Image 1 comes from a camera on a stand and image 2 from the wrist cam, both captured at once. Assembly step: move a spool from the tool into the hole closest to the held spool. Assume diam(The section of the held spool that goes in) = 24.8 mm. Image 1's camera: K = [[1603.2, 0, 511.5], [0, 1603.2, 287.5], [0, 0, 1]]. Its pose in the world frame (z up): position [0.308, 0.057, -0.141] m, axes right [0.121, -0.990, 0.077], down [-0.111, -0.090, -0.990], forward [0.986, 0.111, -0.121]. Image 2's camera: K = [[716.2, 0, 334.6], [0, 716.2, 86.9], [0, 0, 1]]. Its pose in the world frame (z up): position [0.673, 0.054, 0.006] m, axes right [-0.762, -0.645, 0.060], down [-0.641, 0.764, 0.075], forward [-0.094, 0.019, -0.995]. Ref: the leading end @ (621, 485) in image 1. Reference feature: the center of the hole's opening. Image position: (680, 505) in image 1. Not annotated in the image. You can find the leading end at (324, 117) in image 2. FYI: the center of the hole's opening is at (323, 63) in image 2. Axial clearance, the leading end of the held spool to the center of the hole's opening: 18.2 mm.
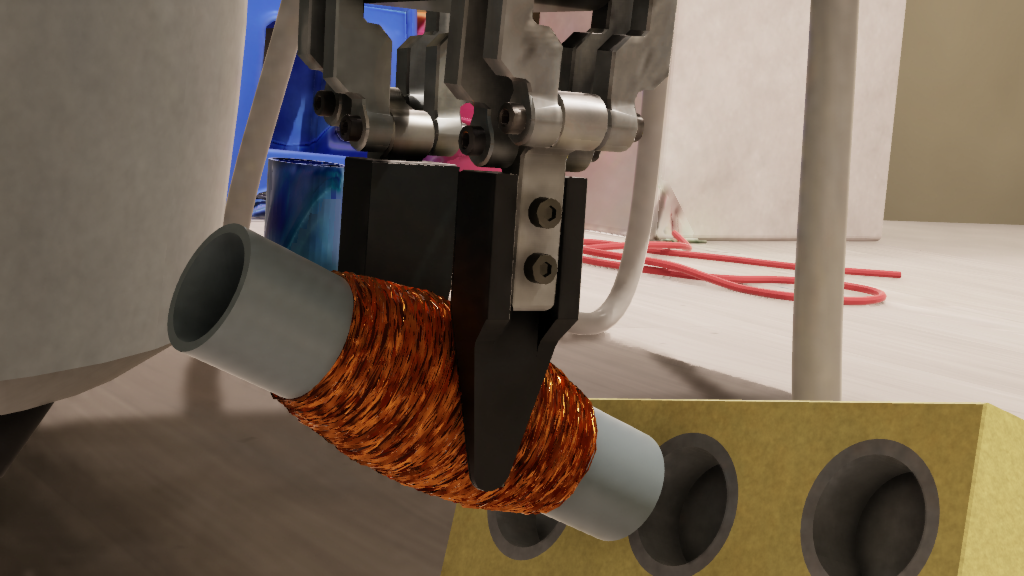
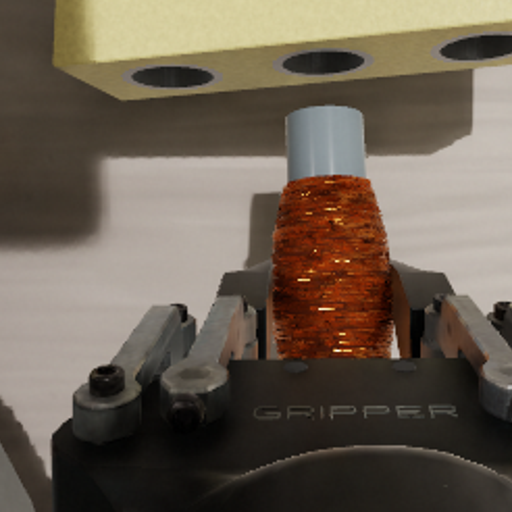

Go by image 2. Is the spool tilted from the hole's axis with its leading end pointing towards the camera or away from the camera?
away
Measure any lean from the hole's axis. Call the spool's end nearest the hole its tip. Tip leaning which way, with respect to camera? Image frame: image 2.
Away from the camera.
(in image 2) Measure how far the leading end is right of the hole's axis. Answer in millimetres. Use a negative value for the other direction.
-0.6
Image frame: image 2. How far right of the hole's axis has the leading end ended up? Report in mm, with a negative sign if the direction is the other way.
-0.6
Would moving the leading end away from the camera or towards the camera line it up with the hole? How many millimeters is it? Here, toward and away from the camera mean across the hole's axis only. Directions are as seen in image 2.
0.0 mm
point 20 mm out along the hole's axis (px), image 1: (617, 484)
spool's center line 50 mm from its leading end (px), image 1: (449, 403)
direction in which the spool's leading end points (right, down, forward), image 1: [0.72, 0.40, 0.57]
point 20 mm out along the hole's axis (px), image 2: (326, 123)
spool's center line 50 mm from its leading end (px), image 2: (331, 277)
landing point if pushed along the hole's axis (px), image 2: (321, 63)
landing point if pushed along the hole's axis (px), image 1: (678, 505)
